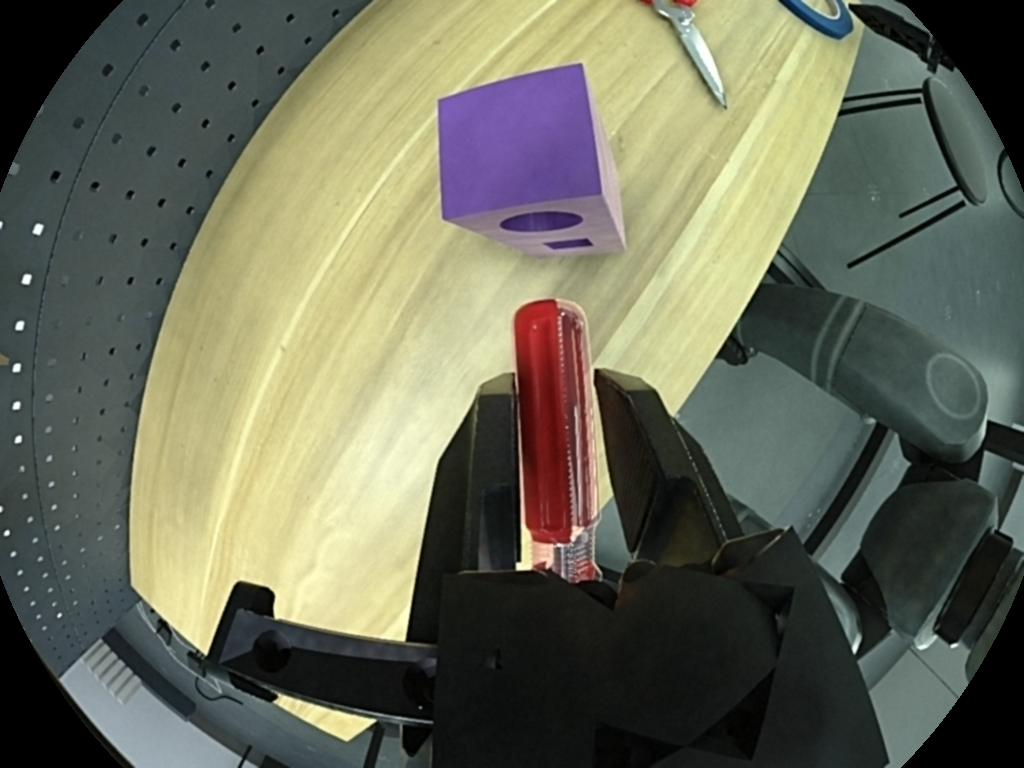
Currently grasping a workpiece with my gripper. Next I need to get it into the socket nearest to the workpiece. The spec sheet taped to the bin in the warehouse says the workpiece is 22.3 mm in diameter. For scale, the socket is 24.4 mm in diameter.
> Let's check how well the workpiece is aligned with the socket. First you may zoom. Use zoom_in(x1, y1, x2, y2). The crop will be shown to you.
zoom_in(350, 200, 790, 640)
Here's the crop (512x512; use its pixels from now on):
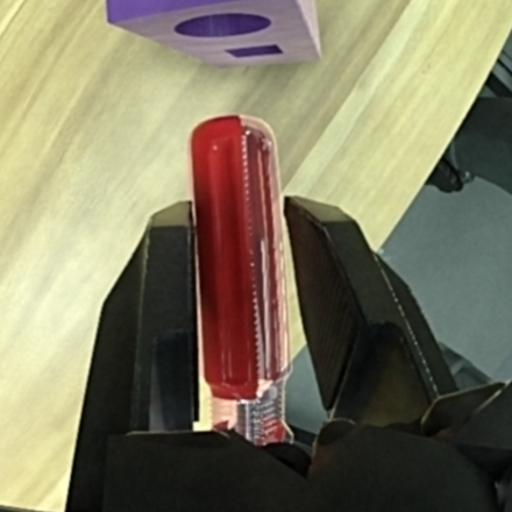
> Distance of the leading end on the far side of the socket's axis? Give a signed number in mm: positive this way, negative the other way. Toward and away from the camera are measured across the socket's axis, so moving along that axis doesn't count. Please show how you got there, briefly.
Leading end at [229, 123], socket at [222, 26]
Gap along the axis ≈ 24.7 mm
Pushed straight in, it lands at [221, 28]
Its miss has a component of 1.5 px away from the camera
Scale that way ≈ 0.94 px/mm
Offset = 1.5 / 0.94 = 1.6 mm
Answer: +1.6
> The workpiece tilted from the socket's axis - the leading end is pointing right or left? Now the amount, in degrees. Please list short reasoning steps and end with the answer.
Leading end at [229, 123]
50 mm back along its center line: [242, 326]
If it were straight, that would be at [239, 311]
The difference has a component of 2.8 px right
At about 3.91 px/mm, that's 2.8 / 3.91 = 0.7 mm
Its back end leans asin(0.7 / 50) = 1° that way, so its leading end points left
Answer: Left, 1°
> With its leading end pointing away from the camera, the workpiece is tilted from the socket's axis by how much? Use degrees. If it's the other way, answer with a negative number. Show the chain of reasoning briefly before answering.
If it were straight, the workpiece would be seen about 89° from end-on
It's seen about 71° from end-on
Its back end leans 89 - 71 = 18° toward the camera, so its leading end points away from the camera
Answer: +18
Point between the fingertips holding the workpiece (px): [234, 207]
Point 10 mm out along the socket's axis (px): [225, 64]
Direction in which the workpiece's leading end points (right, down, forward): [-0.06, -0.99, 0.12]
